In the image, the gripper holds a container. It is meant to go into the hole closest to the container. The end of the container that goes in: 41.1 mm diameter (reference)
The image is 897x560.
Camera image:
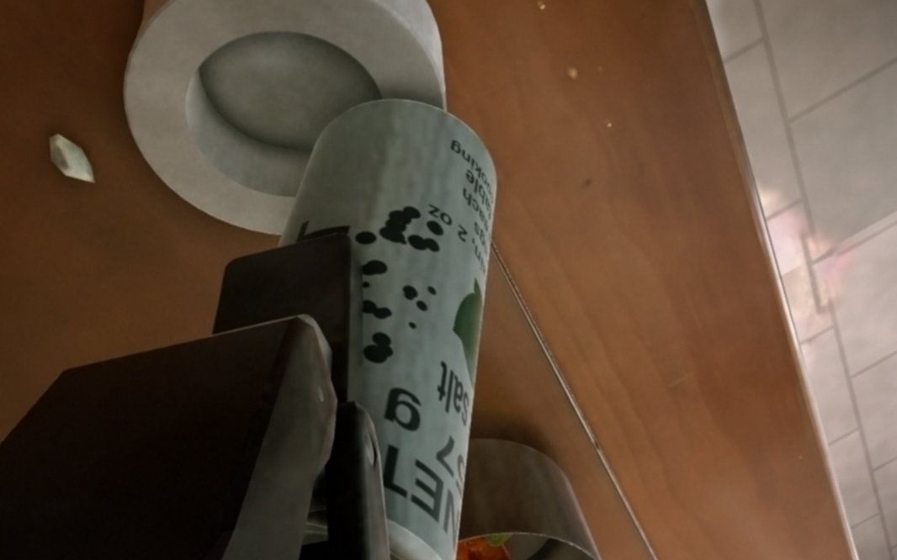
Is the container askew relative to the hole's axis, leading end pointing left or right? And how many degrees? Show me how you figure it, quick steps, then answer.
Leading end at (403, 176)
50 mm back along its center line: (362, 346)
If it were straight, that would be at (406, 353)
The difference has a component of 45.0 px left
At about 5.57 px/mm, that's 45.0 / 5.57 = 8.1 mm
Its tail end leans asin(8.1 / 50) = 9° that way, so its leading end points right
=> right, 9°

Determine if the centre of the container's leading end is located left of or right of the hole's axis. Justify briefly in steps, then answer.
Leading end at (403, 176), hole at (286, 120)
Gap along the axis ≈ 4.6 mm
Pushed straight in, it lands at (402, 163)
Its miss has a component of 118.2 px right
Scale that way ≈ 4.57 px/mm
Offset = 118.2 / 4.57 = 25.9 mm
=> right

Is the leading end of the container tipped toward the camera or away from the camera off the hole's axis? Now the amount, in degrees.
away, 1°

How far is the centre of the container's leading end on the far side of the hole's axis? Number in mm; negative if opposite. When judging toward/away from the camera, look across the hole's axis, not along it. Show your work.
Leading end at (403, 176), hole at (286, 120)
Gap along the axis ≈ 4.6 mm
Pushed straight in, it lands at (402, 163)
Its miss has a component of 35.4 px away from the camera
Scale that way ≈ 3.68 px/mm
Offset = 35.4 / 3.68 = 9.6 mm
=> 9.6

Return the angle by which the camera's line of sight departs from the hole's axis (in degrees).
36°

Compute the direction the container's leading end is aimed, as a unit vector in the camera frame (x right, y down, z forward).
[0.16, -0.69, 0.71]

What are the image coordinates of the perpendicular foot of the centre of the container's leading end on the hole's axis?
(284, 133)
